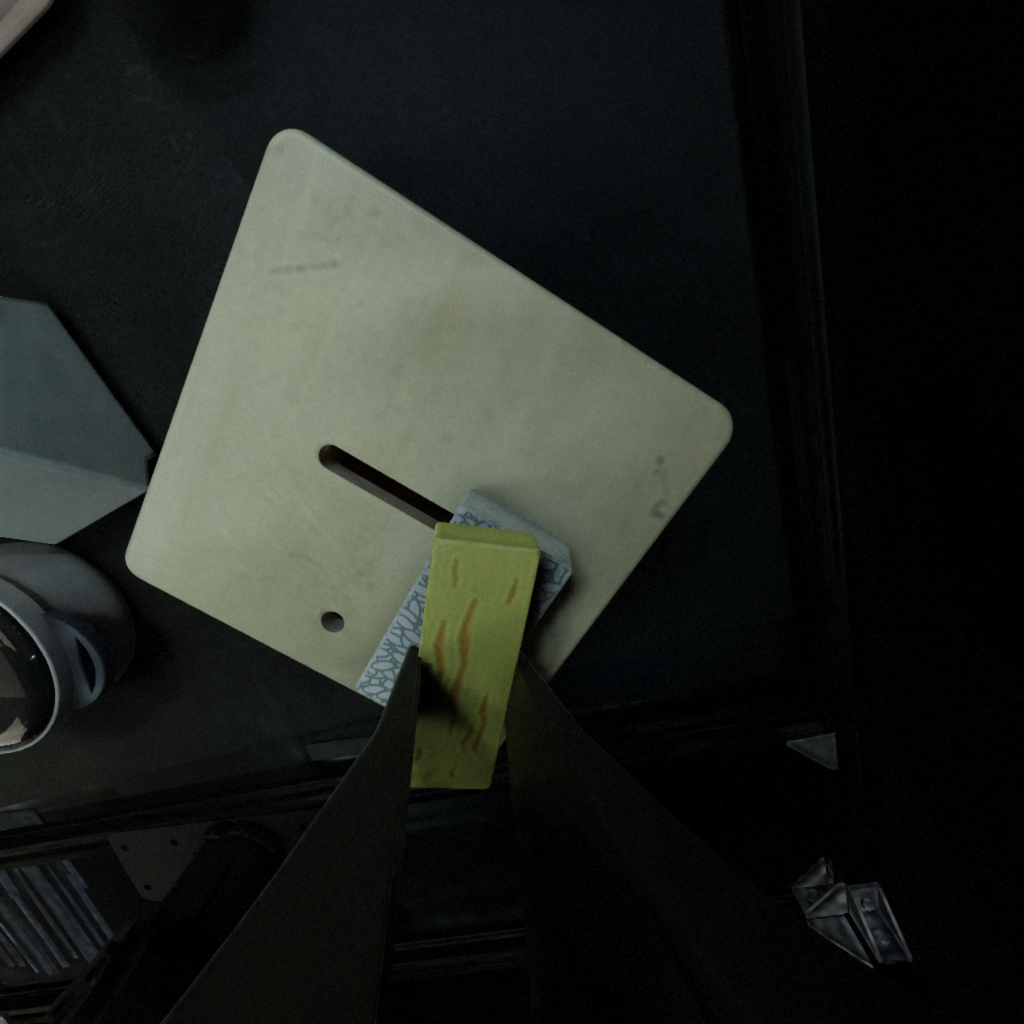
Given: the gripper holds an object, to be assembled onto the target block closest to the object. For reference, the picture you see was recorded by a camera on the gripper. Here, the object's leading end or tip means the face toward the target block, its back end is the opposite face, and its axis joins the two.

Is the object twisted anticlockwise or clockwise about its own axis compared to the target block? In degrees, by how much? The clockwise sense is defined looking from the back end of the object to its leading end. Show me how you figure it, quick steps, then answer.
Across its leading end, its midline runs from x=418, y=649 to x=509, y=655
Matched to the target block, that would run from x=423, y=635 to x=503, y=668
So it's rolled about 20° anticlockwise
Answer: 20 deg anticlockwise
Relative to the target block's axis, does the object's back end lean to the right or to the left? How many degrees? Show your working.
Leading end at x=464, y=652
10 mm back along its center line: x=465, y=677
If it were straight, that would be at x=458, y=675
The difference has a component of 7.0 px to the right
At about 3.9 px/mm, that's 7.0 / 3.9 = 1.8 mm
Its back end leans asin(1.8 / 10) = 10° that way, so its leading end points to the left
Answer: 10 deg right
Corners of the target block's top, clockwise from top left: x=460, y=507, x=572, y=572, x=453, y=743, x=354, y=692
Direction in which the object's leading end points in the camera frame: [-0.12, -0.33, 0.94]
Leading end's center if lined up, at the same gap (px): x=452, y=649
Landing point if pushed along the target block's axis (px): x=468, y=639
